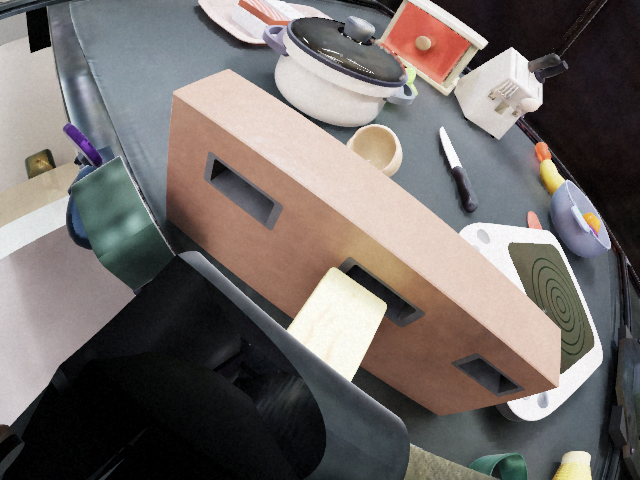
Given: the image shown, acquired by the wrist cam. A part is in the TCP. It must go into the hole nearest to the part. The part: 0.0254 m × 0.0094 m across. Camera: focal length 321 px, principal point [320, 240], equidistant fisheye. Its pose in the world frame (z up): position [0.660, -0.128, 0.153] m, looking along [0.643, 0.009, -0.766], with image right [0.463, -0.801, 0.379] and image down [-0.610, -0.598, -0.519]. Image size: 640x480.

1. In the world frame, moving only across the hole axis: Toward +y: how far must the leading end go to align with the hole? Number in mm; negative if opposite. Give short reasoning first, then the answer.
Move to the right ≈ 8.1 mm, along [0.00, -0.97, 0.26]
Move away from the viewer ≈ 0.3 mm, along [0.00, -0.26, -0.97]
y: 8.1 × -0.97 + 0.3 × -0.26 = -7.9 mm
=> -7.9
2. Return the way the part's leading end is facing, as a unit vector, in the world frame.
[1.00, -0.01, 0.00]
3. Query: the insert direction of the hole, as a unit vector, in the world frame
[1.00, 0.00, 0.00]
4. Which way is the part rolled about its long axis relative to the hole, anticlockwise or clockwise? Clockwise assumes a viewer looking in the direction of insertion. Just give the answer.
Anticlockwise
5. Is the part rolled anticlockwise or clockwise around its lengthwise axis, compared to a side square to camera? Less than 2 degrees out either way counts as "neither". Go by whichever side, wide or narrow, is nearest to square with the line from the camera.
Clockwise
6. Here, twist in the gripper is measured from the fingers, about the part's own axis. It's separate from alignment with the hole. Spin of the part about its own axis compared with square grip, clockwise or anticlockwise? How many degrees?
11 degrees anticlockwise
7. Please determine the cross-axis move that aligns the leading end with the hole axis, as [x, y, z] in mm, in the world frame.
[0.0, -7.9, 1.7]
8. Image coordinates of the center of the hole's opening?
[377, 295]
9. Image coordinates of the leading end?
[355, 290]
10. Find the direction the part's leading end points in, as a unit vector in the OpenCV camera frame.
[0.47, -0.61, 0.64]
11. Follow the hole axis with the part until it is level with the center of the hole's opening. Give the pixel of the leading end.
[359, 284]
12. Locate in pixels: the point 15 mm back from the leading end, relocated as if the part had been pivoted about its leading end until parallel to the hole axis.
[338, 320]
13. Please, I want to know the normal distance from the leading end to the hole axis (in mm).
8.1
